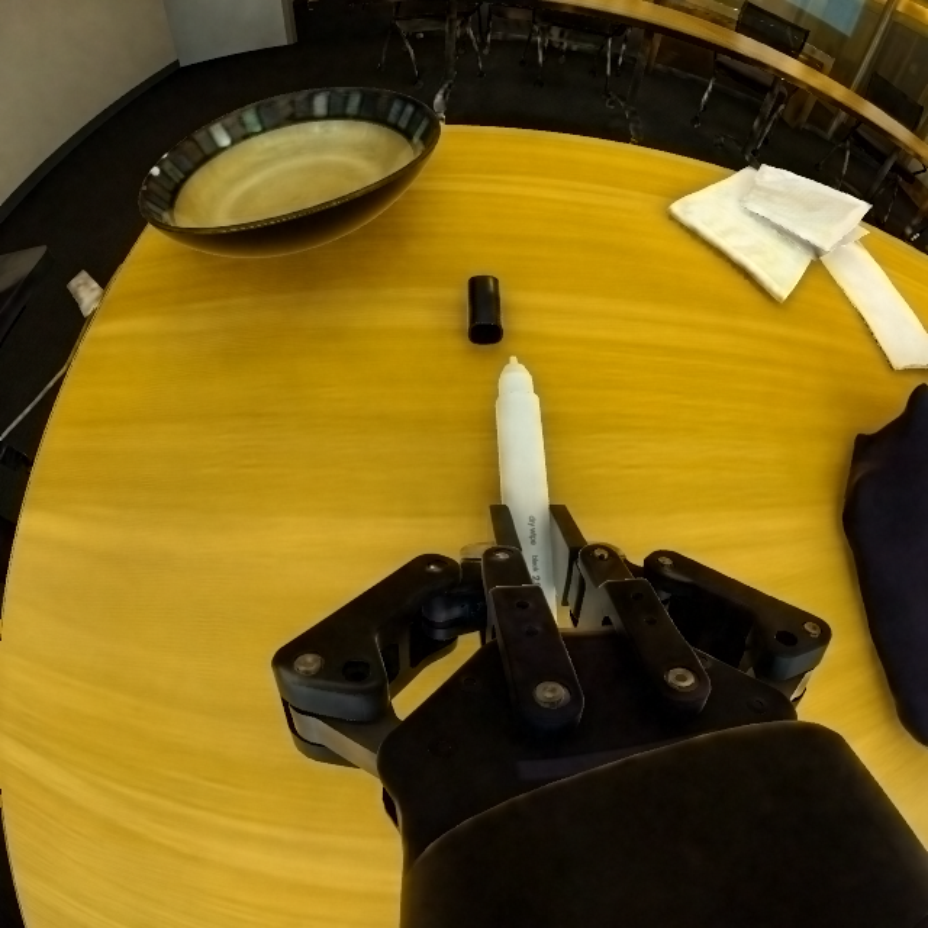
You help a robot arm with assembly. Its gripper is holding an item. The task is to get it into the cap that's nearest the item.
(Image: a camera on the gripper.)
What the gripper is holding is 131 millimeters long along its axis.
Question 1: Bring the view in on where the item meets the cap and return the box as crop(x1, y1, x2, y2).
crop(400, 270, 570, 440)
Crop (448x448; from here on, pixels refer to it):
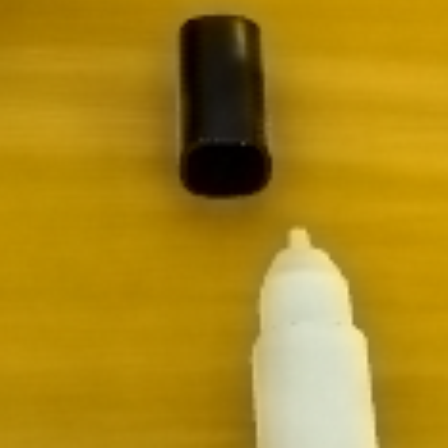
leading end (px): x=297, y=230
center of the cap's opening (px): x=225, y=169
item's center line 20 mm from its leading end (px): x=306, y=327
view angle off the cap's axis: 50 deg
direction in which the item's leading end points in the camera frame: [-0.02, -0.90, 0.43]
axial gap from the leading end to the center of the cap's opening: 24.9 mm
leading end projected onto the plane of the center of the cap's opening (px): x=287, y=124
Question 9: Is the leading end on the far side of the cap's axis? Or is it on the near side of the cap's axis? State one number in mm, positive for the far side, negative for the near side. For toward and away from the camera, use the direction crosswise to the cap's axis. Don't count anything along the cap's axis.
-11.7
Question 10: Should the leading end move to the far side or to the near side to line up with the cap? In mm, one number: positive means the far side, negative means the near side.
11.7
